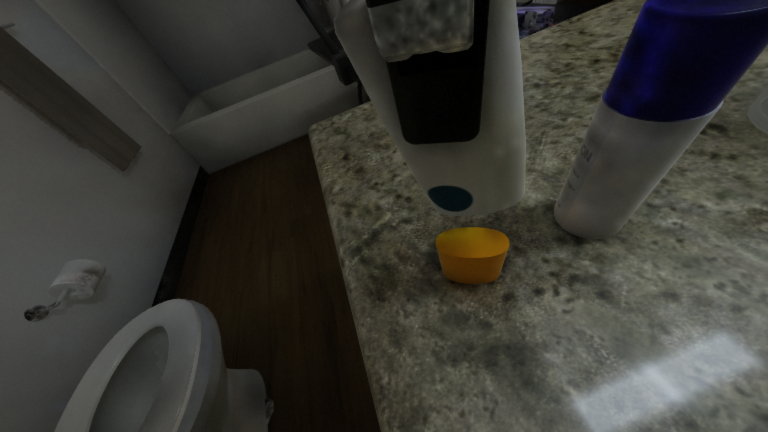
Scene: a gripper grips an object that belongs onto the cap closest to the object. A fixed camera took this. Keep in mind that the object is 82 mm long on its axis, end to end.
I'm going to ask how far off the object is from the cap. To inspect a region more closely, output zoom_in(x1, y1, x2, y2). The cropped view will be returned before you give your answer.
zoom_in(380, 110, 560, 290)
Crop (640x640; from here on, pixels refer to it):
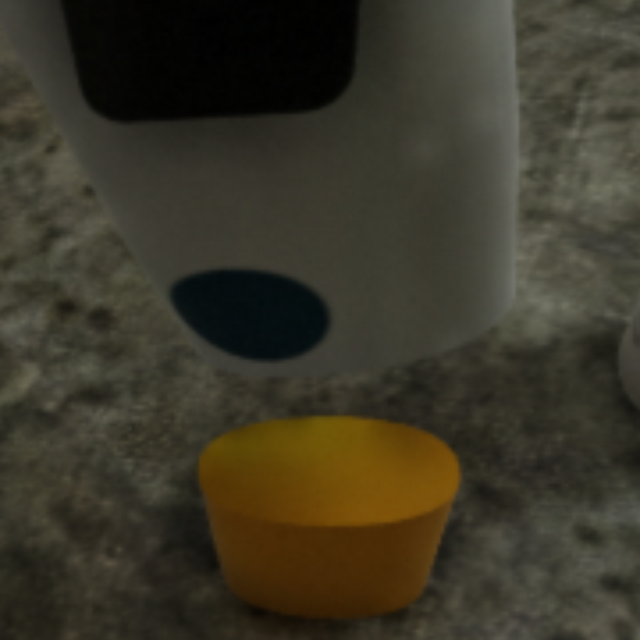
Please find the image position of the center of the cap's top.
(323,469)
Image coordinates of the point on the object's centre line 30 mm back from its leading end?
(282,128)
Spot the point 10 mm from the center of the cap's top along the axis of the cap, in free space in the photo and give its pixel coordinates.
(324,431)
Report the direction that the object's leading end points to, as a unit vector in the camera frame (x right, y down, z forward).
[0.45, 0.57, 0.69]
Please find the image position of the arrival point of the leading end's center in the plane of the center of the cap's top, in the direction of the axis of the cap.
(334,466)
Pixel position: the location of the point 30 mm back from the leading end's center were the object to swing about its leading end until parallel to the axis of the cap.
(348,106)
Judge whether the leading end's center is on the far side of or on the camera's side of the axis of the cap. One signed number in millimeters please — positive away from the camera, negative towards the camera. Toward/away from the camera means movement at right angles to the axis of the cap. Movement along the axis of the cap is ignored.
1
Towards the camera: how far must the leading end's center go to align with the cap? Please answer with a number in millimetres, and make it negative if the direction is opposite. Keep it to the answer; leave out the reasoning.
1
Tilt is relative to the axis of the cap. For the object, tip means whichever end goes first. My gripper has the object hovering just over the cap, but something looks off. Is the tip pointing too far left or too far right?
Too far right.
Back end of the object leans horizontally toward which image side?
Left
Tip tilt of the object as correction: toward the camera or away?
As correction, the tip should be tilted 4° toward the camera.
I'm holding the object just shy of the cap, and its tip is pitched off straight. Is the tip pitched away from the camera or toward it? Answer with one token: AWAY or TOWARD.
AWAY
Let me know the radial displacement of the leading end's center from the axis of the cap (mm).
2 mm
